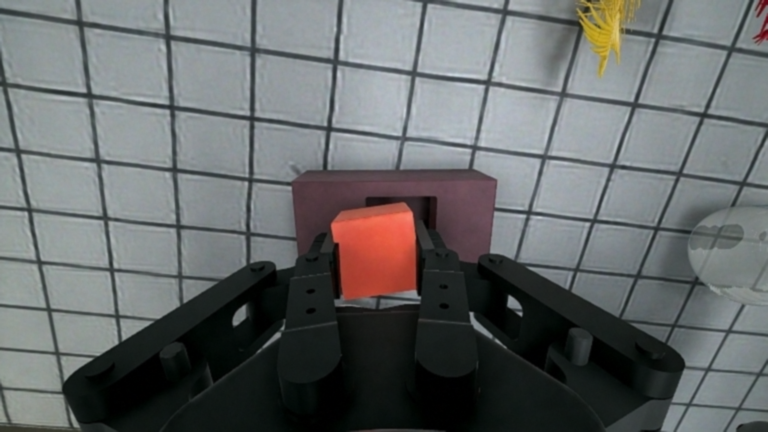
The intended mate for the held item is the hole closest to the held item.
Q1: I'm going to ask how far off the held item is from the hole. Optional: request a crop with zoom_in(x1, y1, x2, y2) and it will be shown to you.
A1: zoom_in(290, 140, 500, 350)
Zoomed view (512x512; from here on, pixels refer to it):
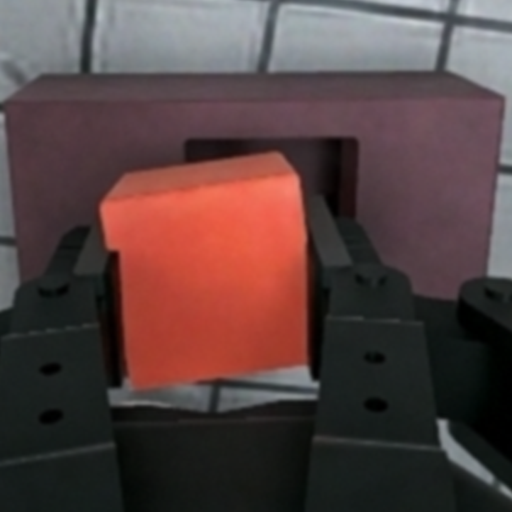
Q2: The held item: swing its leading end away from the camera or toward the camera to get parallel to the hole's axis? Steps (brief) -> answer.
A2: If it were straight, the held item would be seen about 21° from end-on
It's seen about 13° from end-on
Its rear end leans 21 - 13 = 8° toward the camera, so its leading end points away from the camera
Answer: Toward
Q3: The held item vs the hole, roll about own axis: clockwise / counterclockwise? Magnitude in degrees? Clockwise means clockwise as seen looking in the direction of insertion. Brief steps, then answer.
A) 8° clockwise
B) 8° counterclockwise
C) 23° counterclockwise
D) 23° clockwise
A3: Across its leading end, its midline runs from (134, 251) to (291, 228)
Matched to the hole, that would run from (133, 241) to (292, 239)
So it's rolled about 8° counterclockwise
Answer: B
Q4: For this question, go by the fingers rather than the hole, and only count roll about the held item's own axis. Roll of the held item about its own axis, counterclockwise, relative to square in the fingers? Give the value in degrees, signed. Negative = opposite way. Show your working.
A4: Across its leading end, its midline runs from (134, 251) to (291, 228)
Square in the fingers, that would run from (134, 242) to (292, 237)
So it's rolled about 7° counterclockwise
Answer: 7
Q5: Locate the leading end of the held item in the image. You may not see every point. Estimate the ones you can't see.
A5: (213, 240)
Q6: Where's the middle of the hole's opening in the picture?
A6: (270, 222)
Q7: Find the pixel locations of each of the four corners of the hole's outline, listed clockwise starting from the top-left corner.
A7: (182, 138), (359, 136), (351, 299), (185, 302)
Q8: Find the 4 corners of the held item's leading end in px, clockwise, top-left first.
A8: (121, 173), (280, 150), (301, 304), (147, 327)
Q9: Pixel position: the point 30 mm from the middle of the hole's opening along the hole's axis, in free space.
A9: (283, 276)
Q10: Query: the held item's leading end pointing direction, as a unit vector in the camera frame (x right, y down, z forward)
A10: [-0.02, -0.15, 0.99]
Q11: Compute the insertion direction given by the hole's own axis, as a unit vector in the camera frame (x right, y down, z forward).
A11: [-0.03, -0.29, 0.96]
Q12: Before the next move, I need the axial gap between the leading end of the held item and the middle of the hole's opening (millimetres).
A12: 3.7 mm
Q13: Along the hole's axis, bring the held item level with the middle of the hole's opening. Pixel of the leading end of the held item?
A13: (213, 234)
